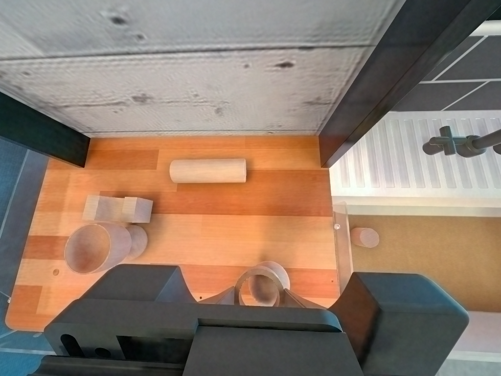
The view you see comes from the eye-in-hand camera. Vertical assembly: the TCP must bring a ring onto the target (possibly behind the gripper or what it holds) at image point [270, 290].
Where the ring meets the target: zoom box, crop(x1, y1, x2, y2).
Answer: crop(220, 250, 320, 350)
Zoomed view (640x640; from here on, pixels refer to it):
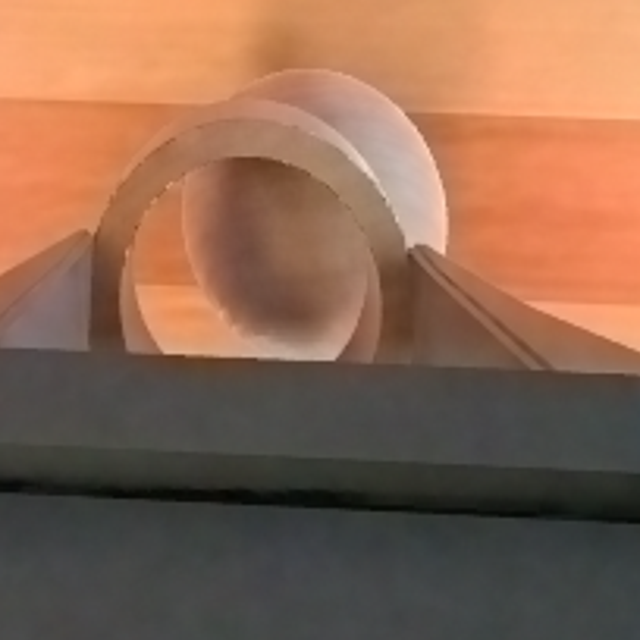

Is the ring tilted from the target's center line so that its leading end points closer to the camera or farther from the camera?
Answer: Farther

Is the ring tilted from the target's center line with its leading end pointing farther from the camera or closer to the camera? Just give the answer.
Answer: Farther

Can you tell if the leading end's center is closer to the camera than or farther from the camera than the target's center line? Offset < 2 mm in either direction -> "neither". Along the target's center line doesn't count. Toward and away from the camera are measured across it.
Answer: neither

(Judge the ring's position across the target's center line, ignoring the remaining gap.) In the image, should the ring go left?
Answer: No

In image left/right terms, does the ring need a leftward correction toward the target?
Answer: No
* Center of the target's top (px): [319, 258]
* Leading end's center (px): [249, 261]
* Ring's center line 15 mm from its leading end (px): [250, 298]
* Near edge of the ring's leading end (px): [239, 98]
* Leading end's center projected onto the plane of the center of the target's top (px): [249, 253]
